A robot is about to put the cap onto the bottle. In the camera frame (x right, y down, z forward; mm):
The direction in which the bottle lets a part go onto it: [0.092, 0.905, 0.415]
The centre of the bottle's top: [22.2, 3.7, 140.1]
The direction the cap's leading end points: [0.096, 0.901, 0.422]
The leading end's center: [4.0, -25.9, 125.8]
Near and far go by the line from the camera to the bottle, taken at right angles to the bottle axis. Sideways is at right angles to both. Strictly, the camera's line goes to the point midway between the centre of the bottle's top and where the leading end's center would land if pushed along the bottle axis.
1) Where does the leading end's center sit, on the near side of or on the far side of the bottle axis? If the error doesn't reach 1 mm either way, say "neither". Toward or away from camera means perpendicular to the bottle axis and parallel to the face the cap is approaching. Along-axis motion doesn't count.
Near side
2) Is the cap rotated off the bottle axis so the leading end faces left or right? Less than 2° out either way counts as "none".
none
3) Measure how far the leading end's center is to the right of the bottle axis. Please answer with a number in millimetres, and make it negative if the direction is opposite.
-15.0
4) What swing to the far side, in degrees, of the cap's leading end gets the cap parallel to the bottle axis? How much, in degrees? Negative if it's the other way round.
-0.5
